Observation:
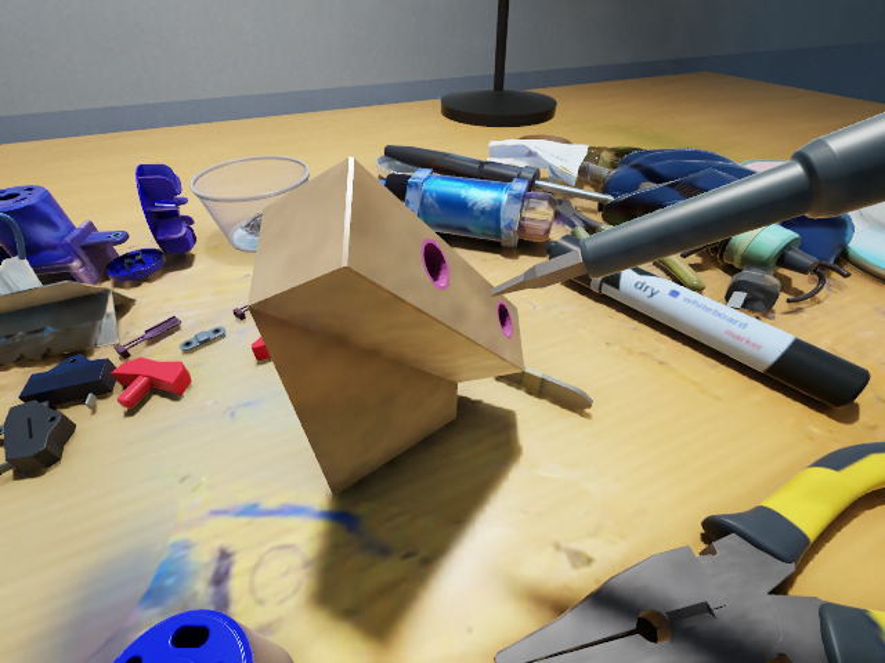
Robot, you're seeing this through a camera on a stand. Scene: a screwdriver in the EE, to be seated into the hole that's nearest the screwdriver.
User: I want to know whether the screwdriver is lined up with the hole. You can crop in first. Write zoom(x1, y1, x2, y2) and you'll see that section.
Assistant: zoom(380, 130, 730, 480)
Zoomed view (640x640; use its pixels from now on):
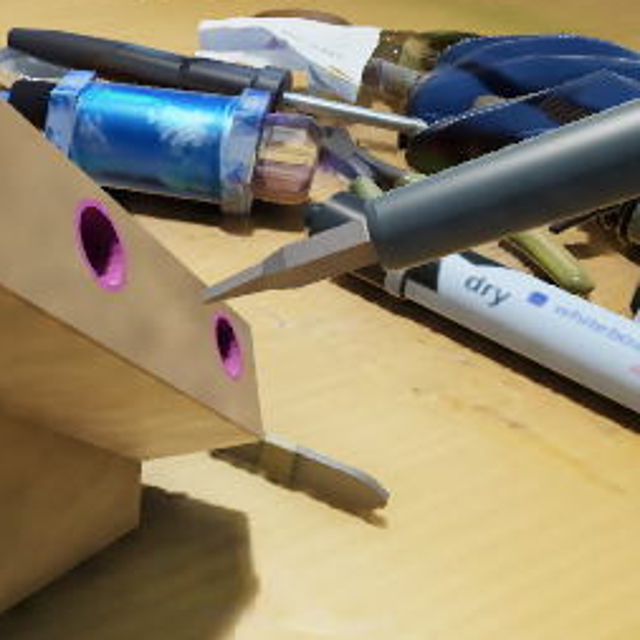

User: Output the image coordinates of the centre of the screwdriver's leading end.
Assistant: (204, 296)

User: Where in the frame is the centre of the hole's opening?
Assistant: (102, 245)

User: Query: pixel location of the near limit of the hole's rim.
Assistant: (83, 249)

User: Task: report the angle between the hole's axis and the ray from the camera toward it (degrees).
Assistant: 63.4

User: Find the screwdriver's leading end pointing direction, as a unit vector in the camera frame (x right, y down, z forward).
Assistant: [-0.84, 0.26, 0.48]

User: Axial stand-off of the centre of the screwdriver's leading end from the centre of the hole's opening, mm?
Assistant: 11.7 mm

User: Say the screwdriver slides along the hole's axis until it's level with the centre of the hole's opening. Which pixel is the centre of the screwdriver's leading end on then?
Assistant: (109, 324)

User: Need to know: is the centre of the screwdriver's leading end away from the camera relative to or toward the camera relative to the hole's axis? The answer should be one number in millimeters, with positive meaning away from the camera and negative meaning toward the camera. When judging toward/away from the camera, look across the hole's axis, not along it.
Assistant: -4.5

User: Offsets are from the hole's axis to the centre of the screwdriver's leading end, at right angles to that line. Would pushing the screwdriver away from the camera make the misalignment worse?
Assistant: No

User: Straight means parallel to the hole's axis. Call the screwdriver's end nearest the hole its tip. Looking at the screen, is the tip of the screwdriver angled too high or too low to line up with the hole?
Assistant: Too low
